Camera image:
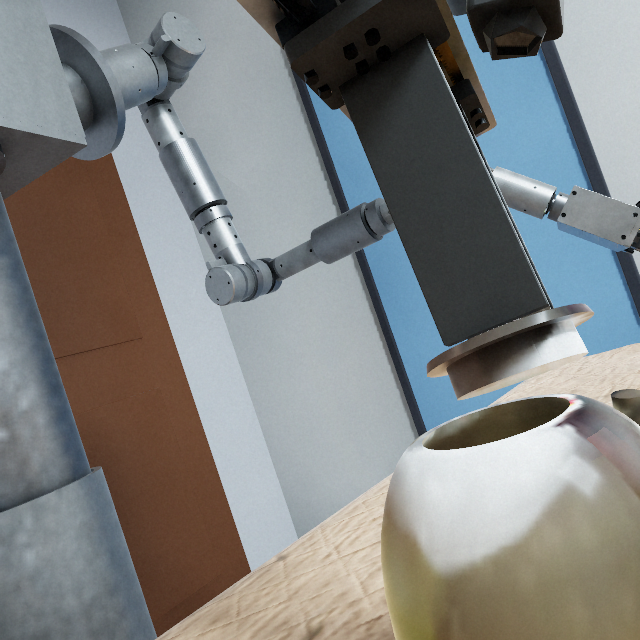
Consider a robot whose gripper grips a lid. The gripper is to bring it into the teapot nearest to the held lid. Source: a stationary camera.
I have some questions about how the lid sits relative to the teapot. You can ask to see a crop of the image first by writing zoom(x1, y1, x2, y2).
zoom(260, 200, 640, 580)
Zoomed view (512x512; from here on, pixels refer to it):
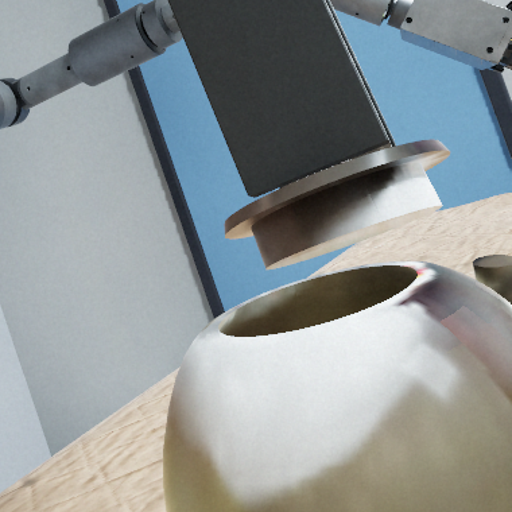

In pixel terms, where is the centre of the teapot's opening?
(314, 299)

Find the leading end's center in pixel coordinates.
(351, 239)

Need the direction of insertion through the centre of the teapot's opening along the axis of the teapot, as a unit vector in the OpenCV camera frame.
[0.33, 0.95, -0.04]

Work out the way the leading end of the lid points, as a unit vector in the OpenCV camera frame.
[0.31, 0.91, -0.27]

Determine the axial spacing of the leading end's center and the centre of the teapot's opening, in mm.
9

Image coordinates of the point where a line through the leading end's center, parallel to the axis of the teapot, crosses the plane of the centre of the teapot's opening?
(366, 282)

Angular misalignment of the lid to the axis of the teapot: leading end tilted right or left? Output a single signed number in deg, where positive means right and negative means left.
3

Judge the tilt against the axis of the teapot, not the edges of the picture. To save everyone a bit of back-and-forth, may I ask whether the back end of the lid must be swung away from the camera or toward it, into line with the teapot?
Toward

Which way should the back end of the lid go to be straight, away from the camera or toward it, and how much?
Toward the camera, 13 degrees.

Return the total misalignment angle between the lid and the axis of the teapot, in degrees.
14
